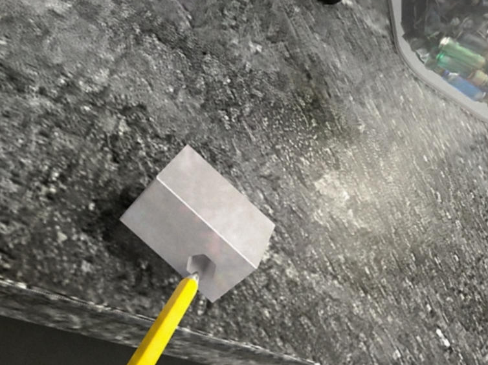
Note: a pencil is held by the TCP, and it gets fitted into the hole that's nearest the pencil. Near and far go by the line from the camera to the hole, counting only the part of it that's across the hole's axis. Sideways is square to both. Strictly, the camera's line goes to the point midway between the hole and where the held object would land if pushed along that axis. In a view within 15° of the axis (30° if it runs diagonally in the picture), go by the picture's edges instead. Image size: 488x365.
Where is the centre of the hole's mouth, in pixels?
[201, 267]

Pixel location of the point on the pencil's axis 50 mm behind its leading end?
[152, 346]

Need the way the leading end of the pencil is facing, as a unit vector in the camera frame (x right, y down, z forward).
[0.34, -0.42, 0.84]

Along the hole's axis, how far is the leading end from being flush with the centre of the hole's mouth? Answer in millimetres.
2 mm

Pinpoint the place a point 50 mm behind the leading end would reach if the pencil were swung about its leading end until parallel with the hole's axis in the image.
[149, 354]

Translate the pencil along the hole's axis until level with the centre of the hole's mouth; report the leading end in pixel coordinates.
[198, 270]

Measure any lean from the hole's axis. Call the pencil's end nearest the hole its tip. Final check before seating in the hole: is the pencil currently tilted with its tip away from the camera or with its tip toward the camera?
It is tilted with its tip 5° away from the camera.
